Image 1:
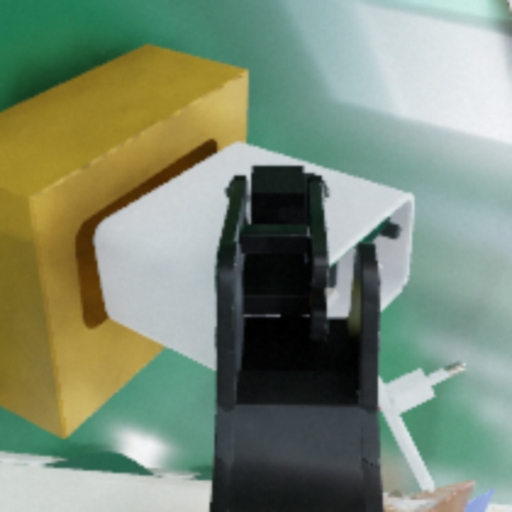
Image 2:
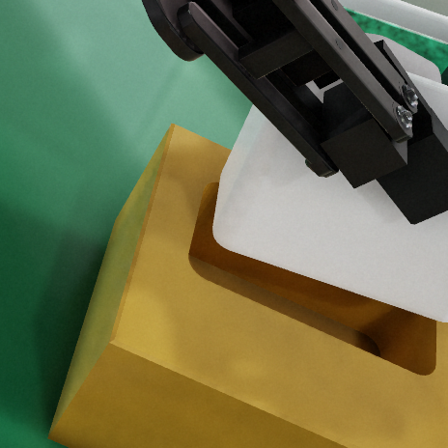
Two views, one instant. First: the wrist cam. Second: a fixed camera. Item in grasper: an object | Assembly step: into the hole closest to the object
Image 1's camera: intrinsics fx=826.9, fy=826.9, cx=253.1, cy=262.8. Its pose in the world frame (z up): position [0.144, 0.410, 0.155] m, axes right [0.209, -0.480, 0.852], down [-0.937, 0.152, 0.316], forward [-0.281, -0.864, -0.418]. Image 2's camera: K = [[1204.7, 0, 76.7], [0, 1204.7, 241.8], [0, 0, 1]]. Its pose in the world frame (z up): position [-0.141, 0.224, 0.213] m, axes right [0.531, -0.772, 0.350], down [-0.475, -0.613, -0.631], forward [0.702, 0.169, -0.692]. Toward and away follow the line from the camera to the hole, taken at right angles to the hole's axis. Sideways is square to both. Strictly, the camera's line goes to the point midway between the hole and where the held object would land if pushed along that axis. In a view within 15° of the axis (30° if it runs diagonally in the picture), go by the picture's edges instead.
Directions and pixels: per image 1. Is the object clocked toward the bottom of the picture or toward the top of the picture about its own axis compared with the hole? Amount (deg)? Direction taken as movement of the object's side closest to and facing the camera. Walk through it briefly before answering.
Across its leading end, its midline runs from [171, 176] to [181, 270]
Matched to the hole, that would run from [172, 176] to [180, 271]
So it's rolled about 1° toward the bottom of the picture
=> 1° down
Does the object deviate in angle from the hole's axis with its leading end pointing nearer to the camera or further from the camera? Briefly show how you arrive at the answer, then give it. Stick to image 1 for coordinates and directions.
If it were straight, the object would be seen about 59° from end-on
It's seen about 53° from end-on
Its rear end leans 59 - 53 = 6° nearer to the camera, so its leading end points further from the camera
=> further
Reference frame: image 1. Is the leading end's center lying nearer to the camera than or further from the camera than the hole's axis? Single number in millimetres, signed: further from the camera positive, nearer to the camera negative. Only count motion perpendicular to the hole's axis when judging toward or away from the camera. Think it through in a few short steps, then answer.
Image 1: leading end at [176, 225], hole at [155, 229]
Image 2: leading end at [335, 246], hole at [317, 275]
Let g be the gap along the axis, d the offset away from image 1's camera, and s the offset downward in image 1
s ≈ -3.0 mm
In image 1 it looks 5.0 mm out along the axis: 0.85 g + 0.53 d = 5.0
In image 2 it looks -1.1 mm across the axis (right is positive): 0.95 d - 0.3 s = -1.1
Solving: g = 7.2 mm, d = -2.1 mm
=> -2.1
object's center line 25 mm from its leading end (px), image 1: [249, 254]
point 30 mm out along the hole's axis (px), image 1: [247, 263]
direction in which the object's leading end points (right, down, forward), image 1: [-0.79, -0.31, 0.52]
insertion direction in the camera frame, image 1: [-0.85, -0.32, 0.42]
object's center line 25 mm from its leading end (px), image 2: [381, 165]
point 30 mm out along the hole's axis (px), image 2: [385, 190]
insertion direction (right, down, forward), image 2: [-0.35, 0.63, 0.69]
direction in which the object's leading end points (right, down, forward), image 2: [-0.27, 0.71, 0.65]
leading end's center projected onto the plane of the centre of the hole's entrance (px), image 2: [319, 265]
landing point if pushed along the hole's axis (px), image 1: [155, 217]
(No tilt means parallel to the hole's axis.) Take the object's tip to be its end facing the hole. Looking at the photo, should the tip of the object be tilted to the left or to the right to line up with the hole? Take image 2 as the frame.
To the left.
